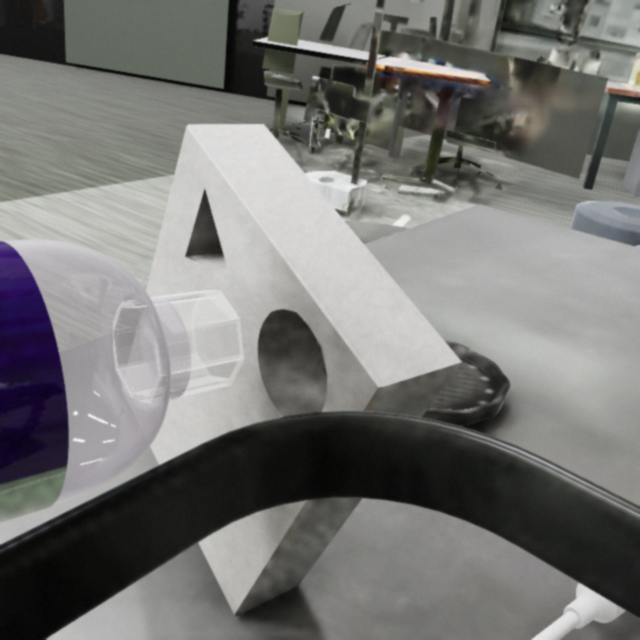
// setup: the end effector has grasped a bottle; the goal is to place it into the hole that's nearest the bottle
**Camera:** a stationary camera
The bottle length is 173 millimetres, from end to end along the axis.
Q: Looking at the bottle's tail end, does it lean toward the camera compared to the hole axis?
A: Yes

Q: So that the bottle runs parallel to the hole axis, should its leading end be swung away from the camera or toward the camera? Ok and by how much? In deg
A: 3.7 deg toward

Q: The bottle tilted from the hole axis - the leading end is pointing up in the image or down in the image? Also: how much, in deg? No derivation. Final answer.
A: 1.5 deg down

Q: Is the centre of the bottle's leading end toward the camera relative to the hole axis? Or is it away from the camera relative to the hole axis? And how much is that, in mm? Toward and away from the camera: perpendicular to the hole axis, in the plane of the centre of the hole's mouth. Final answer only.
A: 5.3 mm away

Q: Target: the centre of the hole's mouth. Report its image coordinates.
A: [290, 366]

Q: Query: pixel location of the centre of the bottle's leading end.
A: [215, 337]

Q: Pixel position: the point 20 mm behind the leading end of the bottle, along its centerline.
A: [129, 352]

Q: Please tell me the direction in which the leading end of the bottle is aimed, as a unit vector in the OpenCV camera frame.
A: [0.75, -0.14, 0.64]

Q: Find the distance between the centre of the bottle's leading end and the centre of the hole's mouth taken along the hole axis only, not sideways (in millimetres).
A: 13.5

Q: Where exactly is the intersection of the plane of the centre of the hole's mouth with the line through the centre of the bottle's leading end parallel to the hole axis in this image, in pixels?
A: [267, 326]

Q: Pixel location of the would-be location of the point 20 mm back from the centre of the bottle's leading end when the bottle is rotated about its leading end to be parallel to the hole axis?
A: [127, 356]
